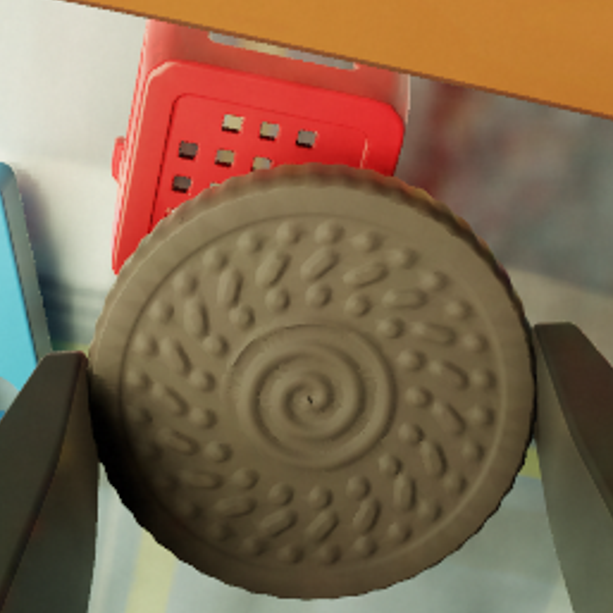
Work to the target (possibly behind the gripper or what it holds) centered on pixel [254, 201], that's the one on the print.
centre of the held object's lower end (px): [309, 366]
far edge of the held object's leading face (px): [306, 561]
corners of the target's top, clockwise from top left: [145, 49], [417, 105], [352, 339], [102, 289]
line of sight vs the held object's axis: 24 degrees
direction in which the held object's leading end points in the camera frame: [0.05, -0.17, 0.98]
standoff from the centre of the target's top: 6.5 mm
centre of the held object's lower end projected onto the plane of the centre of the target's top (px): [308, 334]
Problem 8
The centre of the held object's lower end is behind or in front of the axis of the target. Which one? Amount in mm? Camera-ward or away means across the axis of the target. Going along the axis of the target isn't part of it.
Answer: 16.4 mm behind
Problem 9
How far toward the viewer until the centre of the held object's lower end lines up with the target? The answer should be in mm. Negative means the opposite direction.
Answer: 16.4
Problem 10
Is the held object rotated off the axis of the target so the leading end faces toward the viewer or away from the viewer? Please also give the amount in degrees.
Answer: 9 degrees away
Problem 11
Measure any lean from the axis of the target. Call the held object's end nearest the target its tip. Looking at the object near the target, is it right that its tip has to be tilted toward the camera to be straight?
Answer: Yes
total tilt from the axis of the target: 9 degrees
